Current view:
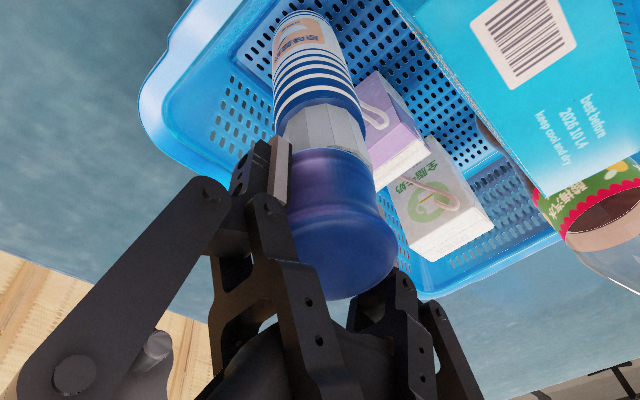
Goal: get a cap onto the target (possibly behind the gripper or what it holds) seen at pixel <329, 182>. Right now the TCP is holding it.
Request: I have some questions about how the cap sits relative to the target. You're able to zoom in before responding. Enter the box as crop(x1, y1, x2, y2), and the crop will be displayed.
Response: crop(220, 110, 430, 320)
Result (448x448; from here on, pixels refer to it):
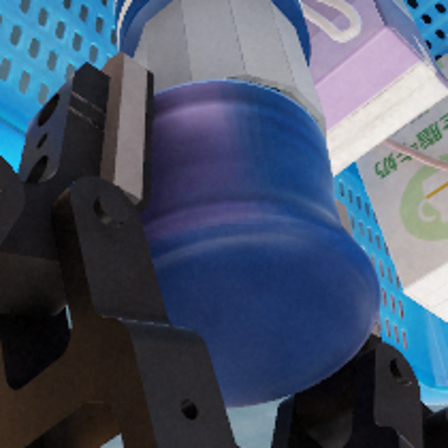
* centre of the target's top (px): [233, 155]
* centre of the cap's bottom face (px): [211, 177]
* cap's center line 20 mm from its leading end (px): [221, 252]
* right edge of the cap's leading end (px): [329, 159]
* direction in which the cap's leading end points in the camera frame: [-0.09, -0.68, 0.73]
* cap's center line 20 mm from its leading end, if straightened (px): [222, 253]
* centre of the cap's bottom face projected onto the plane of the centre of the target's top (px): [207, 146]
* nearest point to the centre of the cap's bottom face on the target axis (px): [239, 186]
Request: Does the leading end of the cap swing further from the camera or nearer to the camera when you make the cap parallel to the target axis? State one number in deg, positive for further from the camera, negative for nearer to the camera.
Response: -0.6
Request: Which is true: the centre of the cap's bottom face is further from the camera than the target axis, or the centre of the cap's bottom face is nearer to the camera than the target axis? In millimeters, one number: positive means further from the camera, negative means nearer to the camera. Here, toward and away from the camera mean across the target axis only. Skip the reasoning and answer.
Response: -3.6
